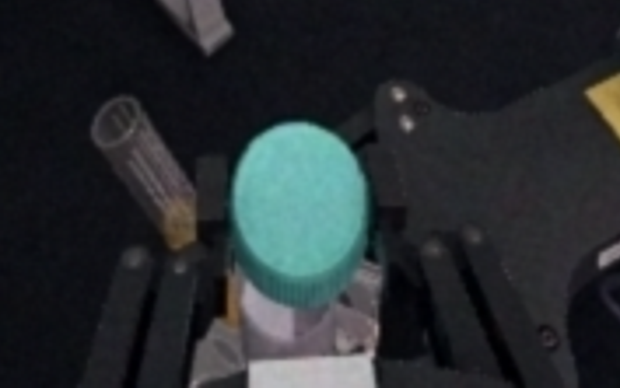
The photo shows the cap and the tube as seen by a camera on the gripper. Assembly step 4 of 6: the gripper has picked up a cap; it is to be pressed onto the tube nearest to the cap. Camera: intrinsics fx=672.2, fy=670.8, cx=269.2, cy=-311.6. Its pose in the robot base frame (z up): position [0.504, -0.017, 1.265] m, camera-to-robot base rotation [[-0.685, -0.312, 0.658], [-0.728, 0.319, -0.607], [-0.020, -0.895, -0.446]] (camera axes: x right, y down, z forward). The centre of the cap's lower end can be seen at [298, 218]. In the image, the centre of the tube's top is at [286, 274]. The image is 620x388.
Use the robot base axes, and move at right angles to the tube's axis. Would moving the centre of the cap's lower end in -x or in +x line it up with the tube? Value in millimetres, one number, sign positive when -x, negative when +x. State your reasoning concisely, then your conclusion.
Move right ≈ -3.3 mm, along [-0.70, -0.72, 0.00]
Move away from the camera ≈ 0.6 mm, along [0.72, -0.70, 0.00]
x: -3.3 × -0.7 + 0.6 × 0.72 = 2.7 mm
Final answer: -2.7
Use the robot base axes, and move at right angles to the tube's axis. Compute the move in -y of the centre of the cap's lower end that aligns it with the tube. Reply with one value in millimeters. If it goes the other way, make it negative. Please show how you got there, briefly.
Move right ≈ -3.3 mm, along [-0.70, -0.72, 0.00]
Move away from the camera ≈ 0.6 mm, along [0.72, -0.70, 0.00]
y: -3.3 × -0.72 + 0.6 × -0.7 = 2.0 mm
Final answer: -2.0
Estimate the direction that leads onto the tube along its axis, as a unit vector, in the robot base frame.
[0.00, 0.00, -1.00]
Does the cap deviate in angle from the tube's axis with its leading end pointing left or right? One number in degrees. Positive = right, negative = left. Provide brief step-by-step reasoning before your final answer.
Leading end at [298, 218]
10 mm back along its center line: [298, 201]
If it were straight, that would be at [298, 196]
The difference has a component of 0.3 px right
At about 4.14 px/mm, that's 0.3 / 4.14 = 0.1 mm
Its rear end leans asin(0.1 / 10) = 1° that way, so its leading end points left
Final answer: -1
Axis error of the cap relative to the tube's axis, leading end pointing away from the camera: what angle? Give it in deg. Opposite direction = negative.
+6
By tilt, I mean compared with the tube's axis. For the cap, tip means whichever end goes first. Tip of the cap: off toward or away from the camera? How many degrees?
Away, 6°
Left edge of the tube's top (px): [233, 274]
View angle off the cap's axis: 20°
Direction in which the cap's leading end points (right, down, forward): [0.01, 0.85, 0.53]
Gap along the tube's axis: 29.2 mm
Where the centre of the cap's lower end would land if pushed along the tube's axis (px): [298, 277]
